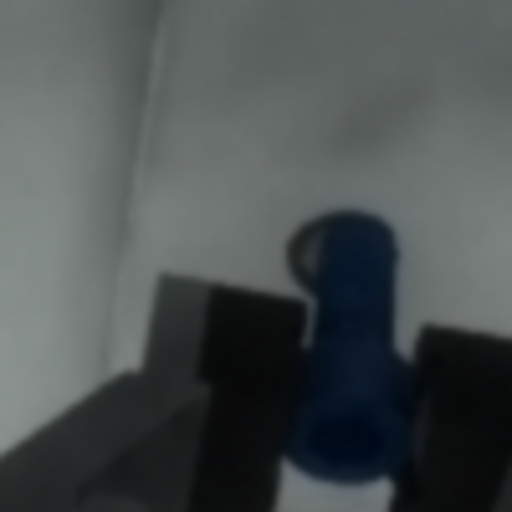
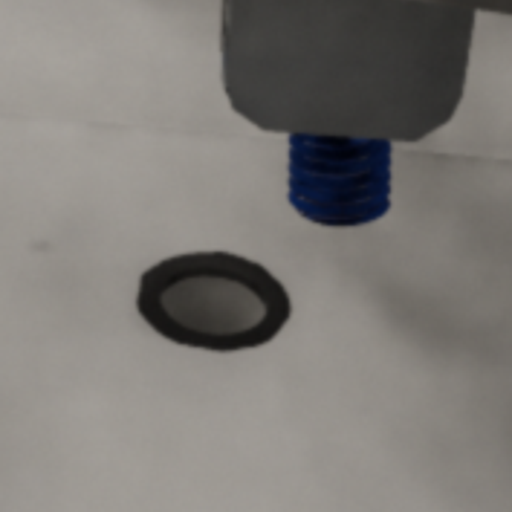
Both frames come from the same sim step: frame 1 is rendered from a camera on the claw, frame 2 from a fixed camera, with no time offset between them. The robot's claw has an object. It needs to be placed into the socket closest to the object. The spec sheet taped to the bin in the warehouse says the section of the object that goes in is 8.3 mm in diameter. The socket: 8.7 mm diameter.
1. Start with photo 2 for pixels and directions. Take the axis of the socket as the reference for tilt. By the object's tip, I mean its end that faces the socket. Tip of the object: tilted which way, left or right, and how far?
8° to the right

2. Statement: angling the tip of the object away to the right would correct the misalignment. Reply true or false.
false

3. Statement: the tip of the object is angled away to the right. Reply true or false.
true

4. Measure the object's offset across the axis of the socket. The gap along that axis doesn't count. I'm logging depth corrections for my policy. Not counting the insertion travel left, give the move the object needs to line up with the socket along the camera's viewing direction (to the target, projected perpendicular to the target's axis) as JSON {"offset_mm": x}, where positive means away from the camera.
{"offset_mm": -2.2}

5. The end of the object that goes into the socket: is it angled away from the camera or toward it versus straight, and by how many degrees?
Toward the camera, 7°

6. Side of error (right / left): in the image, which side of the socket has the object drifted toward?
Right
